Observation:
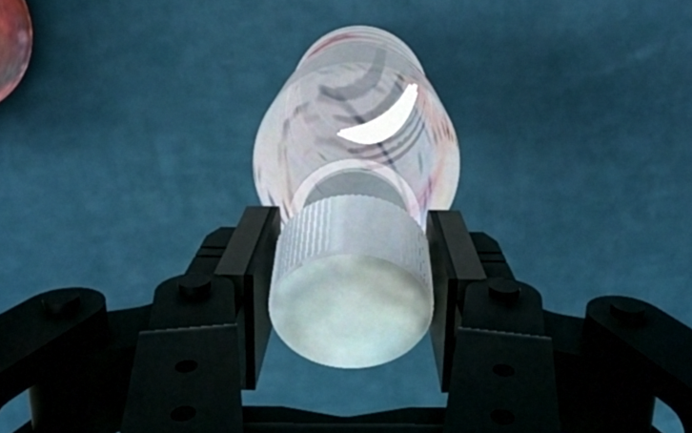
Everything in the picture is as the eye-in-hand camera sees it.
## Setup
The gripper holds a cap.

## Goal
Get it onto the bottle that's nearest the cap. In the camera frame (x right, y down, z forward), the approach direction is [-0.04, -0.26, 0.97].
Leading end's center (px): (353, 254)
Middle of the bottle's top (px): (354, 223)
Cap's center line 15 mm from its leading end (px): (351, 305)
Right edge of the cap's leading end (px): (429, 257)
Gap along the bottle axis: 20.0 mm
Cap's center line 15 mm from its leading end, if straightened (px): (351, 284)
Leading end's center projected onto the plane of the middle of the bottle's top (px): (354, 222)
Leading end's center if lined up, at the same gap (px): (353, 255)
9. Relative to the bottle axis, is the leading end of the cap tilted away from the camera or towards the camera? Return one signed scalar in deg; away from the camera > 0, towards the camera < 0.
-19
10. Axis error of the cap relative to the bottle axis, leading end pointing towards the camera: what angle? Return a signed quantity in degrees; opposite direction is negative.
19
